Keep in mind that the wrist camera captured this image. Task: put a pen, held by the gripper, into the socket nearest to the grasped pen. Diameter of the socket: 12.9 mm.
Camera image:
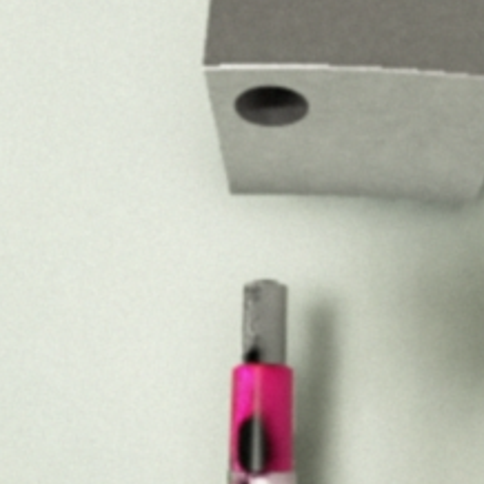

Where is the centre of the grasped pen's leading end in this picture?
[265, 283]

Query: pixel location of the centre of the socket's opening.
[271, 107]

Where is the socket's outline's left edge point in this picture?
[233, 105]

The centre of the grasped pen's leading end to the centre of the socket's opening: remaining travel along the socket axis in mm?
34.7 mm

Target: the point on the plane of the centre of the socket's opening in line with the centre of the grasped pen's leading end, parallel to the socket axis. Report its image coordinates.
[273, 99]

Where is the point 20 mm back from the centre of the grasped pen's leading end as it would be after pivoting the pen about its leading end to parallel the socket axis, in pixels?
[260, 410]

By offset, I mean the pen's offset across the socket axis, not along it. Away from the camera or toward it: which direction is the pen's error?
Toward the camera.

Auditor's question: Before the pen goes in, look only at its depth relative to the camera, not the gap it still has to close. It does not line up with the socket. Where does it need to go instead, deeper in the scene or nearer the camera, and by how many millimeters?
Deeper in the scene, 2.3 mm

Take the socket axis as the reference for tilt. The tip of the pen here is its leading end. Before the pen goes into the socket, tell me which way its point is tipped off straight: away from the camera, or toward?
Toward

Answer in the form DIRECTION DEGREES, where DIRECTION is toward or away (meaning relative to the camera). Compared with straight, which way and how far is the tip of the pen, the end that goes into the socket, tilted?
toward 8
